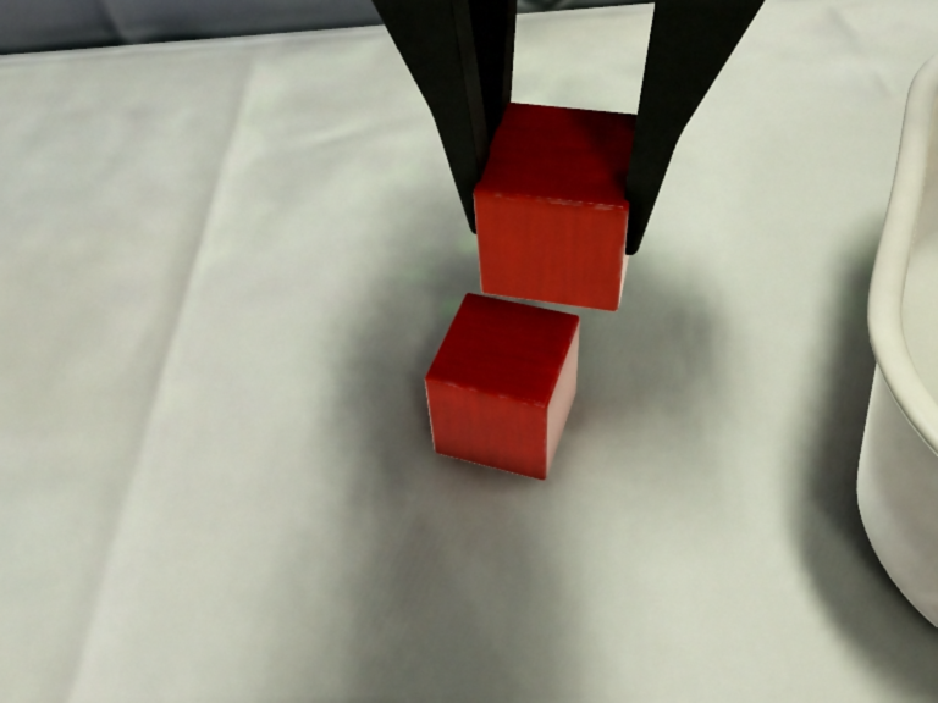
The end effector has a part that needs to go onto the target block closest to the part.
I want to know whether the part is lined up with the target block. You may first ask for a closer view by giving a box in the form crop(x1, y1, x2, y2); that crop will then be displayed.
crop(220, 0, 700, 480)
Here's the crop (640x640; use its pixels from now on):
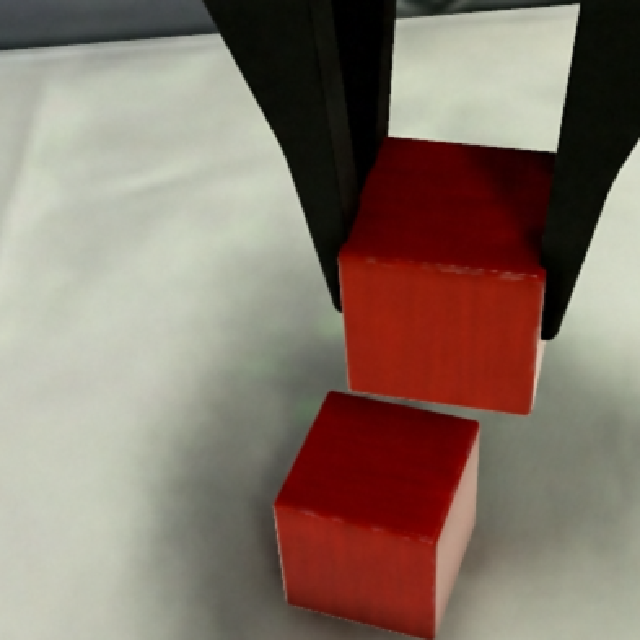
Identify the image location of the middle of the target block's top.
(378, 460)
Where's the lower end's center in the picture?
(454, 341)
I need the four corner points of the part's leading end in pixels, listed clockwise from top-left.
(386, 271), (555, 291), (530, 419), (346, 394)
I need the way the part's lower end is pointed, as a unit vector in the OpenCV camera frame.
[0.07, 0.63, 0.77]
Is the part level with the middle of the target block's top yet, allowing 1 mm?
No
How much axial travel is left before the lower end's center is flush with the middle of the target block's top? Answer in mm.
20.6 mm
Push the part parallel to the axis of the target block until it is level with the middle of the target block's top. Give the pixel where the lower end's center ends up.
(451, 422)
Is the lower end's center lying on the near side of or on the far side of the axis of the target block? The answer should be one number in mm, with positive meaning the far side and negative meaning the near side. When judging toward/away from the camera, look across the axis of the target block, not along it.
9.6
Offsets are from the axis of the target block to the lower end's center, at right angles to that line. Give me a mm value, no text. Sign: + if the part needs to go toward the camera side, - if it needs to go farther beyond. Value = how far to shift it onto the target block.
9.6
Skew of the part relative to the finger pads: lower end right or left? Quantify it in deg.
0°
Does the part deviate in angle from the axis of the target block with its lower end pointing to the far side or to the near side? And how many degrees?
3° to the far side
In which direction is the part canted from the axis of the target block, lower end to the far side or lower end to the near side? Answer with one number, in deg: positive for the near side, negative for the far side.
-3
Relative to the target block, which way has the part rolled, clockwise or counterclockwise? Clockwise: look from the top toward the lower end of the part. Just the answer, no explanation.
Counterclockwise
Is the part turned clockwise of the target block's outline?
No.
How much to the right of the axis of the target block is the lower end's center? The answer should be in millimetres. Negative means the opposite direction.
13.7
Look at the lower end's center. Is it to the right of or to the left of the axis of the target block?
Right
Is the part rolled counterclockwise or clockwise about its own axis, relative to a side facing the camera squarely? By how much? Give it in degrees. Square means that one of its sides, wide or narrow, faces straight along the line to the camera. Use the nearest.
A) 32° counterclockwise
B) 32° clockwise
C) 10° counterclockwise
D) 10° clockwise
D
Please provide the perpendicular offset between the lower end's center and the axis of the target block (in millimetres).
16.7
